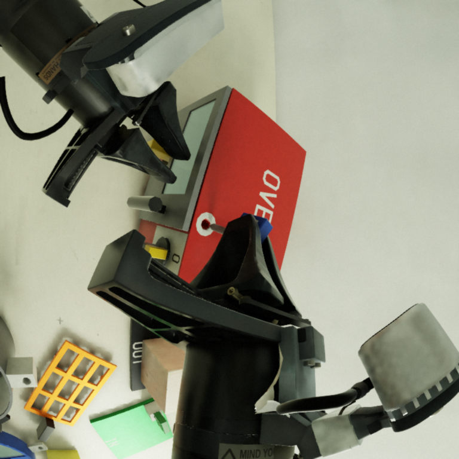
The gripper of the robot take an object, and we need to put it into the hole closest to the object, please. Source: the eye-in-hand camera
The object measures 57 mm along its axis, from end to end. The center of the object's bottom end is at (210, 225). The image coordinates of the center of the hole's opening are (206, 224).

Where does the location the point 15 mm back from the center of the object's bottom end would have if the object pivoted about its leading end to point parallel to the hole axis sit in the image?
(221, 227)
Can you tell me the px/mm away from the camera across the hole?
0.9
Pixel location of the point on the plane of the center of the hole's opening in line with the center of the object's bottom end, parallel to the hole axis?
(209, 225)
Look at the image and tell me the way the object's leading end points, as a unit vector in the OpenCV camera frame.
[-0.60, -0.22, 0.77]
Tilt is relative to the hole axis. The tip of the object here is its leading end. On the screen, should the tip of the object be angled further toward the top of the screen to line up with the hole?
No
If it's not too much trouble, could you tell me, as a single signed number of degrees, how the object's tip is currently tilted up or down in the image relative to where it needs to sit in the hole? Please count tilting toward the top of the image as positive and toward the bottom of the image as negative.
+6°
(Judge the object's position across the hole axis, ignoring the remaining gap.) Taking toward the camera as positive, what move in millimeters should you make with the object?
4 mm
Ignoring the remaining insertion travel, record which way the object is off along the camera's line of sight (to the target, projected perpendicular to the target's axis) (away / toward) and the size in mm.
Away, 4 mm
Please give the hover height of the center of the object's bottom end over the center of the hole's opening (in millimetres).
2 mm
